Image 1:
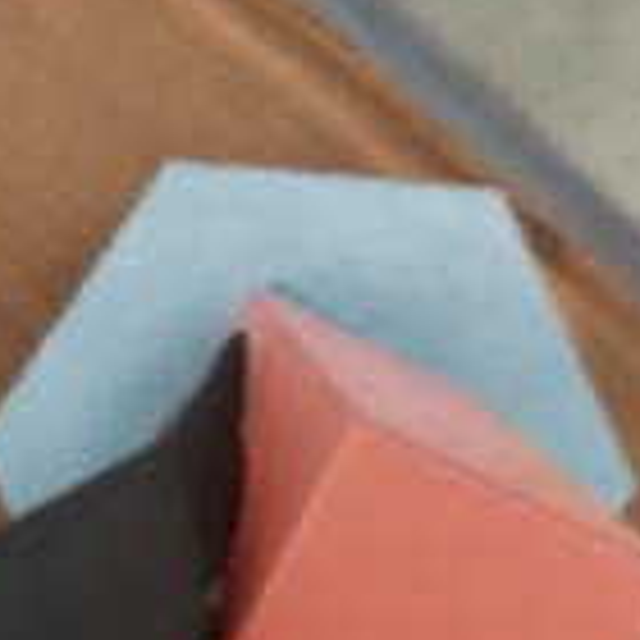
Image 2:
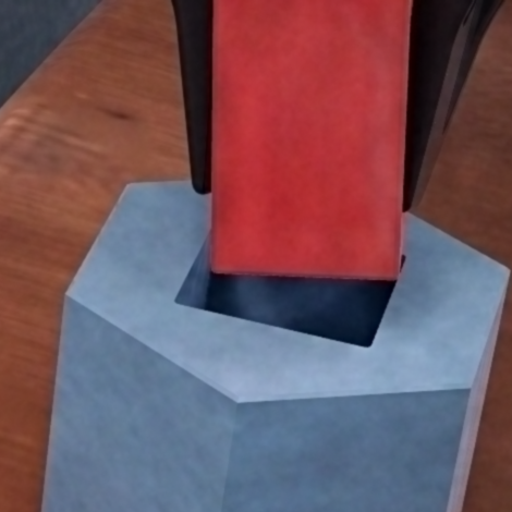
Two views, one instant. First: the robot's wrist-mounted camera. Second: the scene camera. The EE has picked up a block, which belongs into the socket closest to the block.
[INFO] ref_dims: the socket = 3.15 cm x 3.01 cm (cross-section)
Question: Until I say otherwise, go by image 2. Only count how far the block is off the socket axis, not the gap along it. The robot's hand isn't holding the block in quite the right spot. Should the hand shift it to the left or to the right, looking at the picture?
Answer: It should shift it to the left.

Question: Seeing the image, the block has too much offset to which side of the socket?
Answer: The right

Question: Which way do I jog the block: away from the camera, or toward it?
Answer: away

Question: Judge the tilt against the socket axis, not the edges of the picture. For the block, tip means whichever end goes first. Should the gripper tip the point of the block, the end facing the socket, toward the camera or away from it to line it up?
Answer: Away from it

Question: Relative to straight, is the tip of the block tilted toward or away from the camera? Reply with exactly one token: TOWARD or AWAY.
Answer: TOWARD

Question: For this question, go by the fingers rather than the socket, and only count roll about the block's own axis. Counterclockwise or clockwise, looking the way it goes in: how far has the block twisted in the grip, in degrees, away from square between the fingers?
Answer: counterclockwise, 7.6 degrees

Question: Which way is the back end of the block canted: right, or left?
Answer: It's canted left.

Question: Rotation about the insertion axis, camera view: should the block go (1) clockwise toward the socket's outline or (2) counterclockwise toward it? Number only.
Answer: 1

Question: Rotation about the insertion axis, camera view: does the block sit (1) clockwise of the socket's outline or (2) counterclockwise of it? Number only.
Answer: 2
